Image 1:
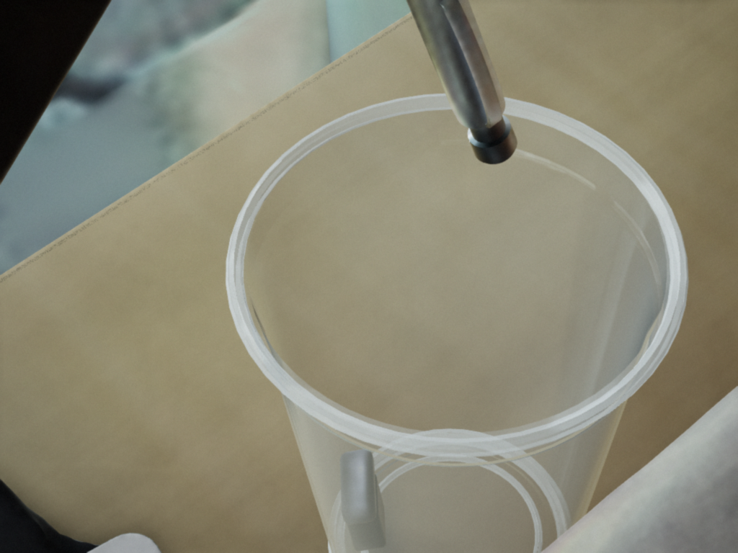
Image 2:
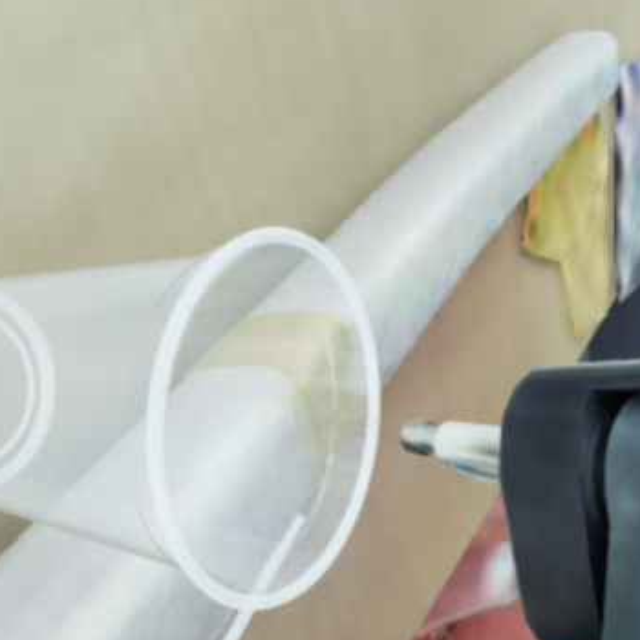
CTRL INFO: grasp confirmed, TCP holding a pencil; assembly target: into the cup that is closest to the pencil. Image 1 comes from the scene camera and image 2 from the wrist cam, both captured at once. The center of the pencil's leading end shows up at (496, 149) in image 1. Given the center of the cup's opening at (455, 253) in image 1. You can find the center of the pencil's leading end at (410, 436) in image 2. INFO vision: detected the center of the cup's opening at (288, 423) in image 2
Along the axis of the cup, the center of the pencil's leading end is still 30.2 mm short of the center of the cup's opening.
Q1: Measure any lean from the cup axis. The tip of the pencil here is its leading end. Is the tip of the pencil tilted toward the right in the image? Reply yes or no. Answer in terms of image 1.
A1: yes

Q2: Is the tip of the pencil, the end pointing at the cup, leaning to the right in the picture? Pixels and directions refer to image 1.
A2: Yes

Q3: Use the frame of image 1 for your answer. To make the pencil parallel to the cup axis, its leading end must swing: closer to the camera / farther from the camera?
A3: closer

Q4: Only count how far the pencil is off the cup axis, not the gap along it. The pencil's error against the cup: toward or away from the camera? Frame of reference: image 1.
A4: Away

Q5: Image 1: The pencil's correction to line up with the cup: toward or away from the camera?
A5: Toward

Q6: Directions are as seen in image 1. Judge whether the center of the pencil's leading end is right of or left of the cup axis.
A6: right

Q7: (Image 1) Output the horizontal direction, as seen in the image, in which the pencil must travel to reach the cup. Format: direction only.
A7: left

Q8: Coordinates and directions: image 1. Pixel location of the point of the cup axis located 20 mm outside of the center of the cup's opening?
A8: (456, 188)

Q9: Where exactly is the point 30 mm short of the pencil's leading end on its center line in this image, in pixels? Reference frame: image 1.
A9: (453, 41)

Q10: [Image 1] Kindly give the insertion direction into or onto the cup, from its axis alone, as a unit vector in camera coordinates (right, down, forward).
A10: [0.03, 0.62, 0.78]

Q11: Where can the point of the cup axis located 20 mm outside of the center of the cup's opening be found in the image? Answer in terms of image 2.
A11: (358, 430)

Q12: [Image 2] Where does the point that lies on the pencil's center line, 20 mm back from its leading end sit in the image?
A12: (474, 444)

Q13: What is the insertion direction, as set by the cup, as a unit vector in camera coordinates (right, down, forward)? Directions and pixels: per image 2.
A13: [-0.89, -0.11, 0.44]

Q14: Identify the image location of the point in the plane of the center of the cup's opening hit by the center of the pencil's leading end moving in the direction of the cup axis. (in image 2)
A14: (305, 424)

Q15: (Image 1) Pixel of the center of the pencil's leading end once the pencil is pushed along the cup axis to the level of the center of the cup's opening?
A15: (491, 250)
